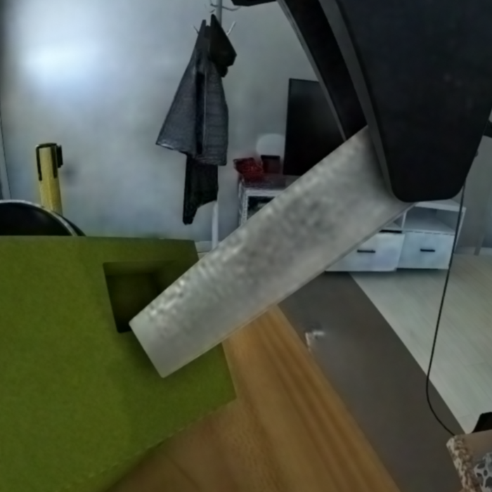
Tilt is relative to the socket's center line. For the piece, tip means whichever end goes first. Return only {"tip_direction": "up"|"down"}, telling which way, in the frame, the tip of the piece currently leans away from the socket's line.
{"tip_direction": "down"}

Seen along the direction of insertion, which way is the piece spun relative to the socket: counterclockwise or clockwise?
It's spun counterclockwise.

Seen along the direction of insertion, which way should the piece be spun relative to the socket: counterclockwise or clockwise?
It should be spun clockwise.

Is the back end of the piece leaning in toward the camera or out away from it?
away

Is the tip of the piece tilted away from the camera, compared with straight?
No

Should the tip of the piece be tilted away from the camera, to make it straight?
Yes

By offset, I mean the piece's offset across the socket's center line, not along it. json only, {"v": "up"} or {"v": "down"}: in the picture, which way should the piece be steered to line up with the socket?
{"v": "up"}

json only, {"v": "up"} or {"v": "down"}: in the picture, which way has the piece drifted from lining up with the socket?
{"v": "down"}

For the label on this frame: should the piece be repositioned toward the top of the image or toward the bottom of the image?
Top

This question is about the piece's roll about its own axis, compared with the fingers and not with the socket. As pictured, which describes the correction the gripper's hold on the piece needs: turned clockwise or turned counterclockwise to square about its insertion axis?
It needs to be turned counterclockwise.

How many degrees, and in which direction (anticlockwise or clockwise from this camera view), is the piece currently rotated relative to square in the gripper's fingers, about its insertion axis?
22°, clockwise
